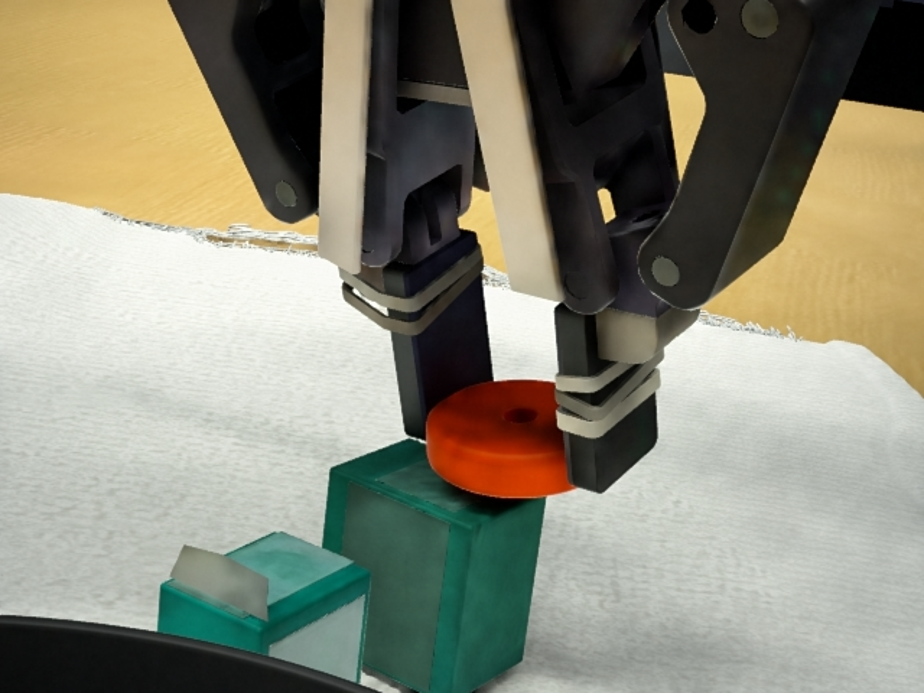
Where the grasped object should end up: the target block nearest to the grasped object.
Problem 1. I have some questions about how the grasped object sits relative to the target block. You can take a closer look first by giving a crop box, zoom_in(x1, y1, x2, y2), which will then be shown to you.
zoom_in(200, 143, 750, 693)
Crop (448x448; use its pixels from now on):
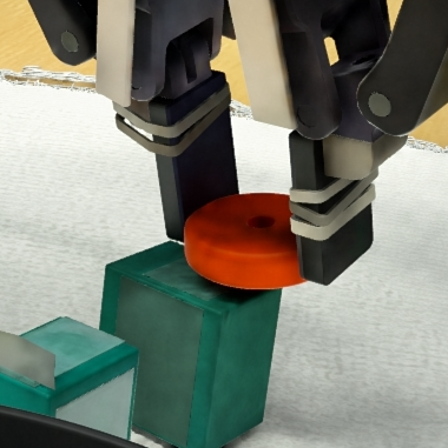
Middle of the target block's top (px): (195, 270)
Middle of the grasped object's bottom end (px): (261, 256)
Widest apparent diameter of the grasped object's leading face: 151 px
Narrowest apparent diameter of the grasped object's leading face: 68 px
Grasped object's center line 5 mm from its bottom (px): (261, 237)
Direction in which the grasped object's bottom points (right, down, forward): [0.02, 0.92, 0.39]
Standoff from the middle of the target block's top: 5.5 mm
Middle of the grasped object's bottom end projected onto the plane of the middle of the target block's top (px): (258, 277)
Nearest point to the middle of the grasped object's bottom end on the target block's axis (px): (198, 249)
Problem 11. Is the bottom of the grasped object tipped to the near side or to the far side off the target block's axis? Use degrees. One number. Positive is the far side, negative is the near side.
+5
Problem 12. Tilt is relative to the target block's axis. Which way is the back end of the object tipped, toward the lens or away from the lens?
Toward the lens
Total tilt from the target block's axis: 9°
